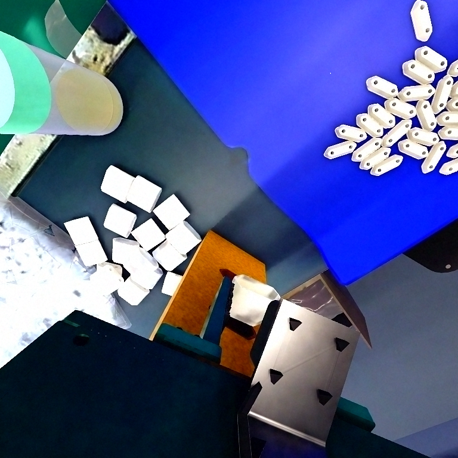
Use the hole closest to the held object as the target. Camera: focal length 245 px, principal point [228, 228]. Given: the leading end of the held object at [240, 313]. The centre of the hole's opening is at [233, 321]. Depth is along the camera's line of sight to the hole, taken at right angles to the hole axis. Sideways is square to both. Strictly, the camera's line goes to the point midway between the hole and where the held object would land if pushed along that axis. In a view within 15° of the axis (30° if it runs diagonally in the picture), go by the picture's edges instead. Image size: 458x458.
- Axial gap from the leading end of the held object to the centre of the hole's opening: 9.7 mm
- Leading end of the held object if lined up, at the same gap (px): [239, 313]
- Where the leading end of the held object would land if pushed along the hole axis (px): [233, 321]
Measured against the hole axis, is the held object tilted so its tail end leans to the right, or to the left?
Left
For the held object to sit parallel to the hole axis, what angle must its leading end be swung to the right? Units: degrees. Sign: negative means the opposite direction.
-4.3
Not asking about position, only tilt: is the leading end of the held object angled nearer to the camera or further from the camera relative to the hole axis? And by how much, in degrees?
Further, 13.3 deg
